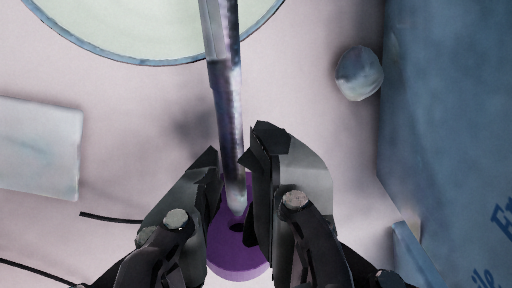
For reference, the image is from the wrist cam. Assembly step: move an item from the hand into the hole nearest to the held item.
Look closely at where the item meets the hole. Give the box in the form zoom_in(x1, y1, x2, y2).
zoom_in(190, 160, 290, 260)
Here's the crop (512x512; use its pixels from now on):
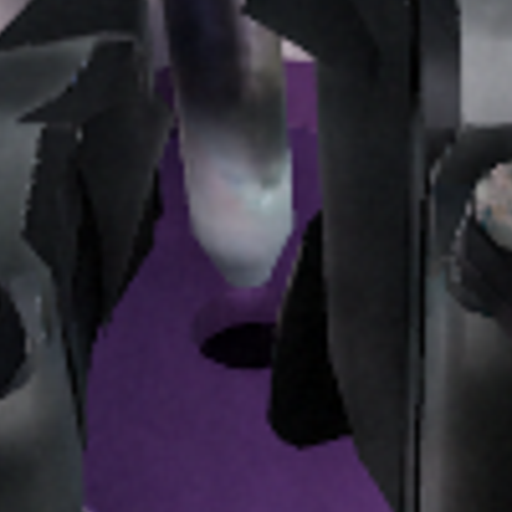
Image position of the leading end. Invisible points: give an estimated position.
[248, 277]
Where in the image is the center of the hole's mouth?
[253, 327]
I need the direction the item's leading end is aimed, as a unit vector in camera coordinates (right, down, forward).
[0.02, 0.73, 0.68]
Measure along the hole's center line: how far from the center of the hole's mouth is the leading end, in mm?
14.8 mm
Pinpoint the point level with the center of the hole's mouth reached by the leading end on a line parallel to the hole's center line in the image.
[248, 322]
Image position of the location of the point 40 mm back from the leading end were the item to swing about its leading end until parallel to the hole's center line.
[245, 116]
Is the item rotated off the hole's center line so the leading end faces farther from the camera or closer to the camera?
closer
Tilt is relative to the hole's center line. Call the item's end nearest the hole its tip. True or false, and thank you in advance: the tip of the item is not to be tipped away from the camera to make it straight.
False
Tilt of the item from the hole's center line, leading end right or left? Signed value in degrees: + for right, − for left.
3
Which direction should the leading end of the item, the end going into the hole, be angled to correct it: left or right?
left
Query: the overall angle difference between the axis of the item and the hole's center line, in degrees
14°
